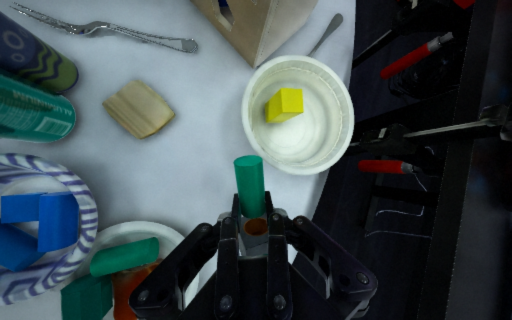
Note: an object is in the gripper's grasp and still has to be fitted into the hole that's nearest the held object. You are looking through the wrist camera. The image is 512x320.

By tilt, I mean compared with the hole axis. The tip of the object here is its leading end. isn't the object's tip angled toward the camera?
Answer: no
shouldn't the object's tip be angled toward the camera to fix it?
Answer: yes
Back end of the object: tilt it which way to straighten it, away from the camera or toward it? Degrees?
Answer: Away from the camera, 7.1°
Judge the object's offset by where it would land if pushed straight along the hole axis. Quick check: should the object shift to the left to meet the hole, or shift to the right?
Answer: It should shift to the right.
